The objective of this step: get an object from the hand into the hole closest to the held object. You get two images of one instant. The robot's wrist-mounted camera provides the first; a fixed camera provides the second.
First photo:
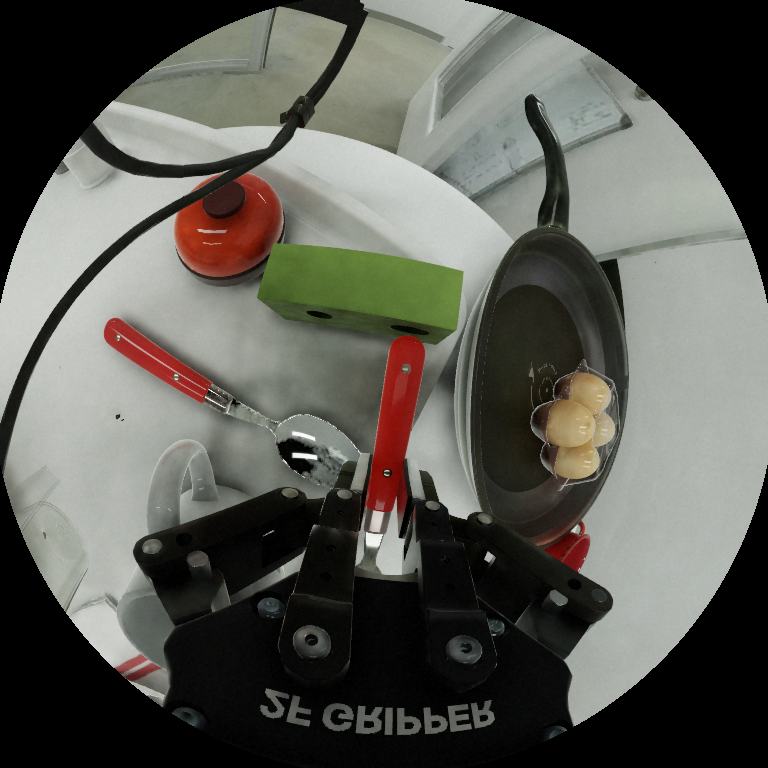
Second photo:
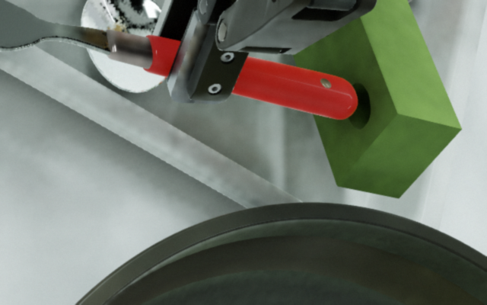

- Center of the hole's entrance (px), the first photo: (410, 330)
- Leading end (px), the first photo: (410, 336)
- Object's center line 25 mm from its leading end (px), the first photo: (401, 387)
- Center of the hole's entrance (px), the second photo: (358, 105)
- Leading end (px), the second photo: (354, 101)
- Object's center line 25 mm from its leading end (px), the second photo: (298, 88)
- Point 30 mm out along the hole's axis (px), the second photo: (291, 89)
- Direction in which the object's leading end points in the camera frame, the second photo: [0.84, 0.17, 0.51]
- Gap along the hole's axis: 3 mm
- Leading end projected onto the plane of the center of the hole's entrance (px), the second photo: (361, 103)
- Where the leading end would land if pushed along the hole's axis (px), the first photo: (411, 329)
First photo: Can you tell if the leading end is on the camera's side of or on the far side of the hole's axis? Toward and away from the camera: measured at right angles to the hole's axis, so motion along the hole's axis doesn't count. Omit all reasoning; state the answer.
Camera's side
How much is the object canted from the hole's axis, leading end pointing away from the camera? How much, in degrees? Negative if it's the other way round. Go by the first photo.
0
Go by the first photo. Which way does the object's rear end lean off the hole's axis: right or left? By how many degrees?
0°
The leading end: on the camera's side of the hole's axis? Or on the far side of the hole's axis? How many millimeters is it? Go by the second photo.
1 mm to the camera's side
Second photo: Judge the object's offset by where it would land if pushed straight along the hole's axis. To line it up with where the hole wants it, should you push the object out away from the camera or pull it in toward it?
Push out
